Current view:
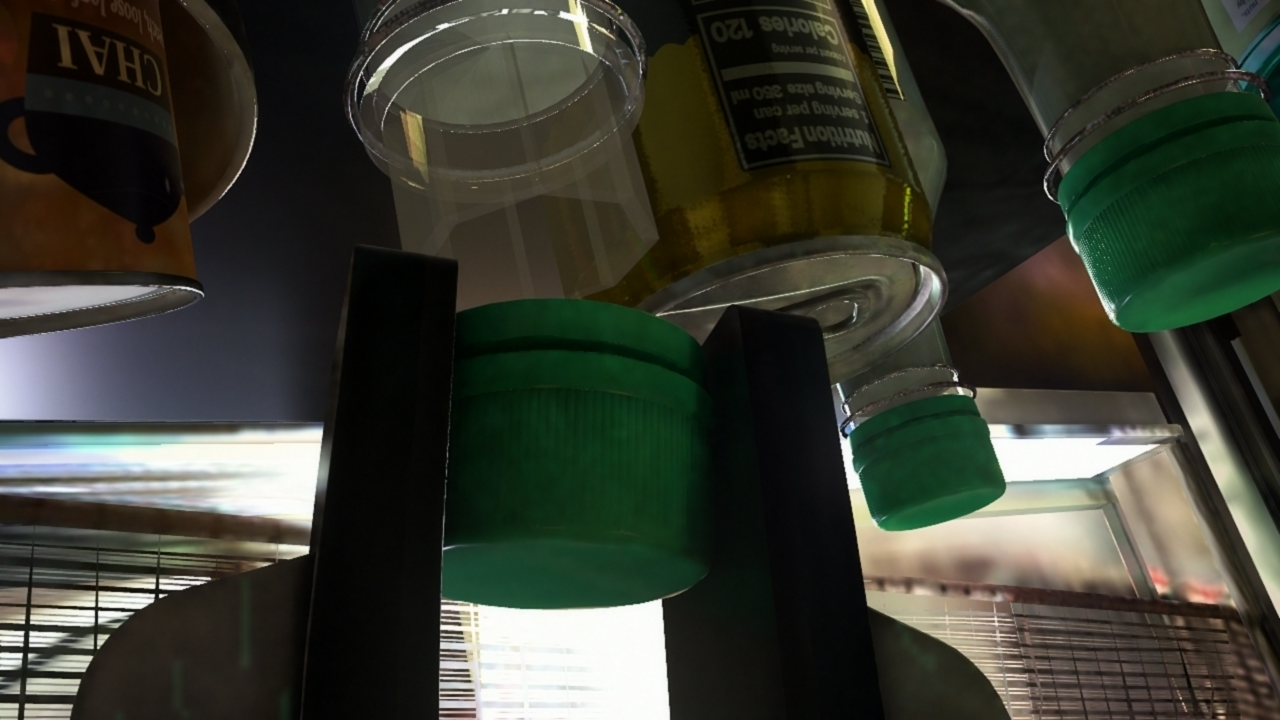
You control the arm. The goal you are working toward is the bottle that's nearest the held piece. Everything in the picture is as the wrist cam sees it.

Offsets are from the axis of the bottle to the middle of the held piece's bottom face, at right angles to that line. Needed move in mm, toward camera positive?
5.5 mm
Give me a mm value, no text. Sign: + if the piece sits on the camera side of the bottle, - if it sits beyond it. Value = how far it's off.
-5.5
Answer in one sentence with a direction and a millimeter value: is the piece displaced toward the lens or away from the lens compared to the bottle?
It is displaced 5.5 mm away from the lens.
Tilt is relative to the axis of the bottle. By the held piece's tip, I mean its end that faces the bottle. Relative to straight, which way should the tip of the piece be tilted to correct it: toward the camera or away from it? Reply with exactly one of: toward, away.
toward
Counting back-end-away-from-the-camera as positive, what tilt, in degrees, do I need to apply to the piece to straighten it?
2 degrees
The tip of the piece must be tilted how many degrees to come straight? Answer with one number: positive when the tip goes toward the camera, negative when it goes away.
+2°
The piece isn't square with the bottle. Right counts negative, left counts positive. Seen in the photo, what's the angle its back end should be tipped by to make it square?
-12°
